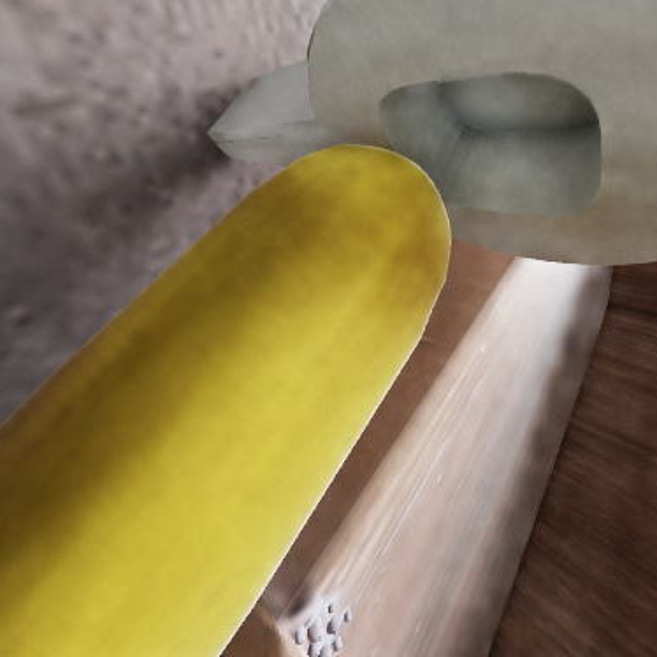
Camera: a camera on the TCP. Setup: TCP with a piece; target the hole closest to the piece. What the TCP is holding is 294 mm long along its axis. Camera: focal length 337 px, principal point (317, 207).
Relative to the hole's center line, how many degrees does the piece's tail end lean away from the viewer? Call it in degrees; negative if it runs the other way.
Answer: -2
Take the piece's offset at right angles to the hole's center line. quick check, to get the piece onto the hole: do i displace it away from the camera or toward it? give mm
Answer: toward the camera, 6.2 mm
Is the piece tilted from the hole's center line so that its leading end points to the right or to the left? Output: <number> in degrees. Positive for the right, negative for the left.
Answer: +9
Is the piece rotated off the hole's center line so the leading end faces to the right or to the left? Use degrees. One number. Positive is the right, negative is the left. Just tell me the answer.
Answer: +9
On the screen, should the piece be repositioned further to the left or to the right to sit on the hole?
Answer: It should be repositioned further to the right.
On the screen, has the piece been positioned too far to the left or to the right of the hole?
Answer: It has been positioned too far to the left.
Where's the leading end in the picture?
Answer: (391, 190)
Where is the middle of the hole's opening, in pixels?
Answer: (477, 156)
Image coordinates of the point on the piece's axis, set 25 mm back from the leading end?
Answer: (301, 297)
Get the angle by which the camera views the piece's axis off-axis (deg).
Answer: 62
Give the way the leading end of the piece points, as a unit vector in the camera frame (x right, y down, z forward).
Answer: [0.64, -0.70, 0.31]
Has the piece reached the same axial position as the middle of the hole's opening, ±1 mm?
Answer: No
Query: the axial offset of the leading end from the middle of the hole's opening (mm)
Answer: 9.2
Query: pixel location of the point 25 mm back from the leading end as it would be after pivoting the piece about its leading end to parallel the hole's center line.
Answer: (322, 313)
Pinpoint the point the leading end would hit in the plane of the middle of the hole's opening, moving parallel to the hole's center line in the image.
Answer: (412, 152)
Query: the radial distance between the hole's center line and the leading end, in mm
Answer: 12.0
